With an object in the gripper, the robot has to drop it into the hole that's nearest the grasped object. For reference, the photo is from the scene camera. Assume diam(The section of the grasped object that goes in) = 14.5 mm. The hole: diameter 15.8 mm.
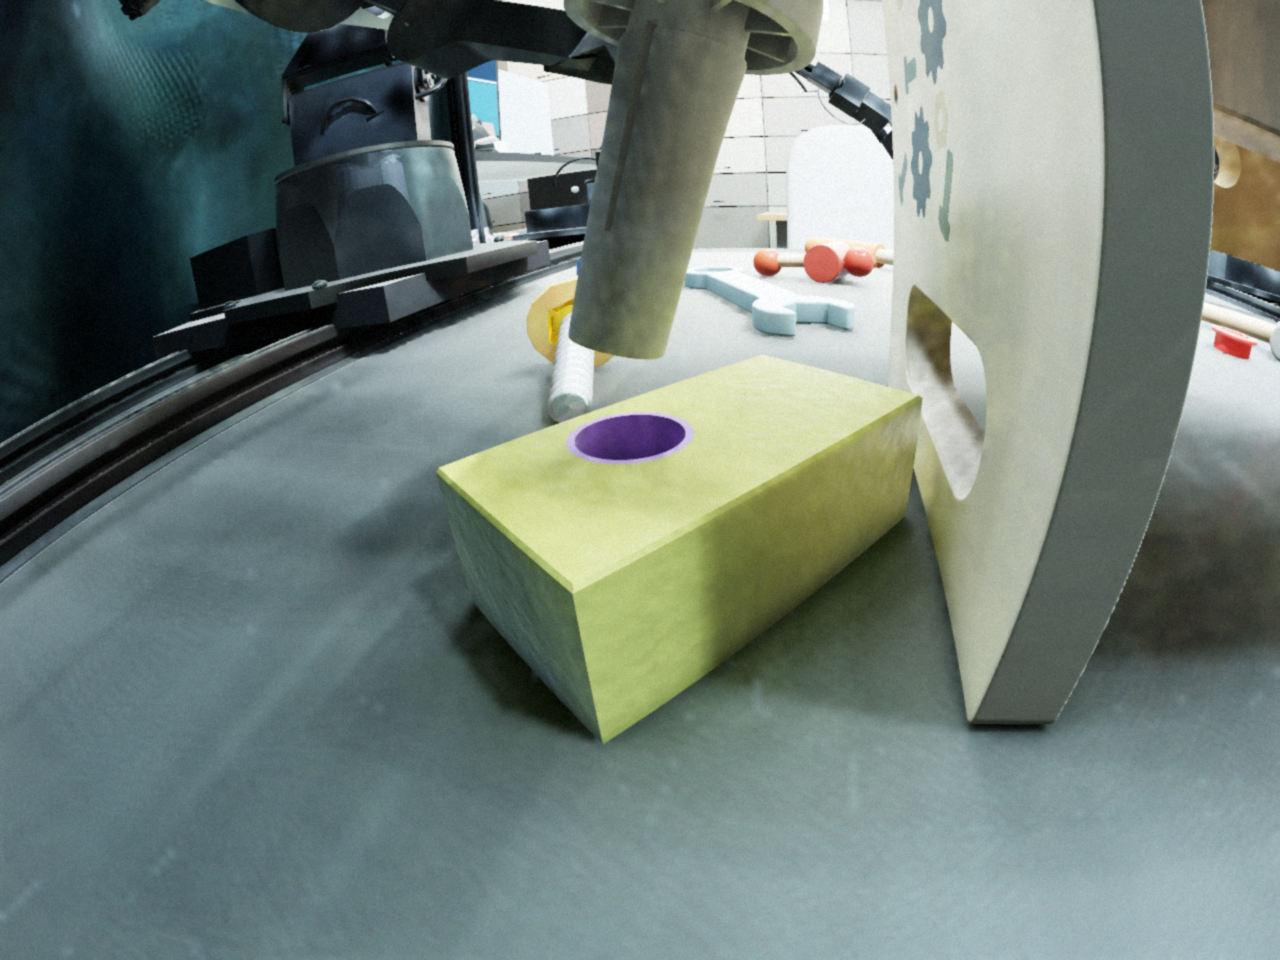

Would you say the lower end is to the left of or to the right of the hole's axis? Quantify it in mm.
0.7 mm left
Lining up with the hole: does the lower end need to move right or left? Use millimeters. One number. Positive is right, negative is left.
0.7
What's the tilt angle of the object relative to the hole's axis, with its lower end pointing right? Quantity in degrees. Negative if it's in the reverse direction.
-16.7
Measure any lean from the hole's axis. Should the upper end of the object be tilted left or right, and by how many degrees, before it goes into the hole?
Left, 16.7 degrees
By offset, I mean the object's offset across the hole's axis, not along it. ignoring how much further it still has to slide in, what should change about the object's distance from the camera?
make it closer
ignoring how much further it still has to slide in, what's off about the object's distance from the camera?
it's too far
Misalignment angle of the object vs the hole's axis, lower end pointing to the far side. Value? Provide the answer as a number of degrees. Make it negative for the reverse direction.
-2.4
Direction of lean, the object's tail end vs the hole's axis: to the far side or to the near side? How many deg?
2.4° to the far side
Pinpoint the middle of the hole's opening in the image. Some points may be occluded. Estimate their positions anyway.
(629, 435)
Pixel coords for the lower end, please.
(616, 345)
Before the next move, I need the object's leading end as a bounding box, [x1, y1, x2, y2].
[567, 333, 664, 360]
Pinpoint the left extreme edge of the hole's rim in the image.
(574, 440)
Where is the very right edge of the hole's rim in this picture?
(685, 430)
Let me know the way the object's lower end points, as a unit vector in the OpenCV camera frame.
[-0.21, 0.89, 0.41]
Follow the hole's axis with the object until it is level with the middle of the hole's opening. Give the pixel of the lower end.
(623, 426)
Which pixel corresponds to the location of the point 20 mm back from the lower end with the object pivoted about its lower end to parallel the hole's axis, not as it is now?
(602, 202)
